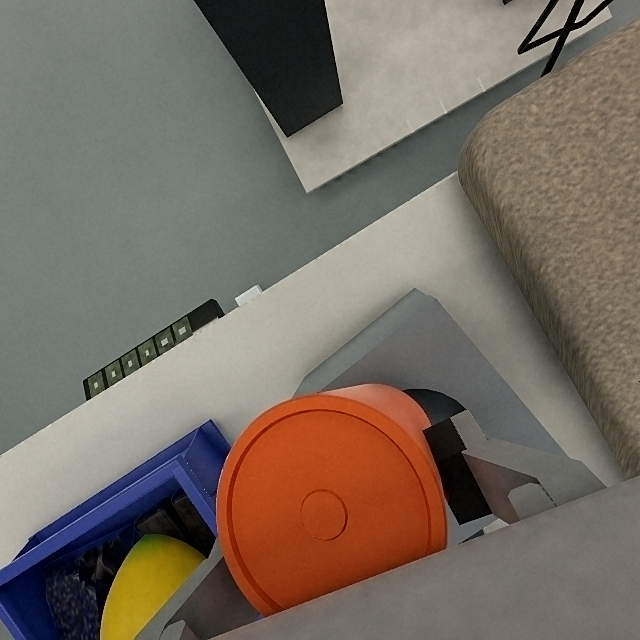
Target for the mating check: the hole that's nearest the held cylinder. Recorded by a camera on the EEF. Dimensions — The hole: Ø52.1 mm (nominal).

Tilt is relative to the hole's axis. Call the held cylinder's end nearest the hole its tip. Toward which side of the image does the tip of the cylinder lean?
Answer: Right
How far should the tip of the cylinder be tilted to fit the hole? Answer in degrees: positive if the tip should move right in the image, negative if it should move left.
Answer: -5°
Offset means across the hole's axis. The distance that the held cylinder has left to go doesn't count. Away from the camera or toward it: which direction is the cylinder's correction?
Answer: Away from the camera.
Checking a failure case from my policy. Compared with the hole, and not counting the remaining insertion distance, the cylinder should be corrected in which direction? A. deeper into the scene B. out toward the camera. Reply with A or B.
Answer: A
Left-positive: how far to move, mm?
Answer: -17.9 mm
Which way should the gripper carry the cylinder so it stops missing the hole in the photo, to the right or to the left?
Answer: It should carry it to the right.
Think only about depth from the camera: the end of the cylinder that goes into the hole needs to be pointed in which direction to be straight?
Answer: Toward the camera
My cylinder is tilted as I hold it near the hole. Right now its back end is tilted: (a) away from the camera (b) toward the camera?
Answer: b
